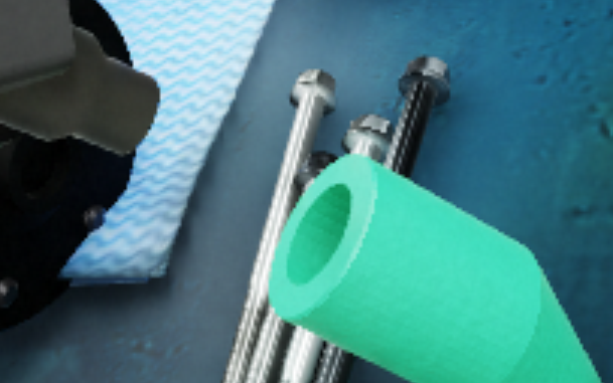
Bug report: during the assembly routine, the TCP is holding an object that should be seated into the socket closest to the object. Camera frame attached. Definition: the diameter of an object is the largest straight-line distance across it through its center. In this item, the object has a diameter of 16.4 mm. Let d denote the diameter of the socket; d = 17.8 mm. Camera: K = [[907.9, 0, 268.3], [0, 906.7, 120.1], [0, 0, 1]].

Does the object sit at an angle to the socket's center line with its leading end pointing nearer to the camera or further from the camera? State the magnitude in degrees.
further, 12°
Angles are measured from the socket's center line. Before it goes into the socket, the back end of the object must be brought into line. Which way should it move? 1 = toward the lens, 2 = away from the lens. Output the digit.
2
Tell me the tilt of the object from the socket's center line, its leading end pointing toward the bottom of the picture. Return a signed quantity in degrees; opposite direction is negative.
-5
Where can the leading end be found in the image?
(139, 116)
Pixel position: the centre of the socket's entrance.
(318, 233)
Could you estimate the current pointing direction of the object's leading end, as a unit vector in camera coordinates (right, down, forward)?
[0.79, 0.36, 0.49]
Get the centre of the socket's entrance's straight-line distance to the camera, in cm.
14.6 cm
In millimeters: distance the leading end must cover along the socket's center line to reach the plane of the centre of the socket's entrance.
34.0 mm
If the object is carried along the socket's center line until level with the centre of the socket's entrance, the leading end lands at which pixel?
(325, 216)
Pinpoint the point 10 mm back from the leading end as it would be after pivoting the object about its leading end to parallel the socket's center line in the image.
(79, 84)
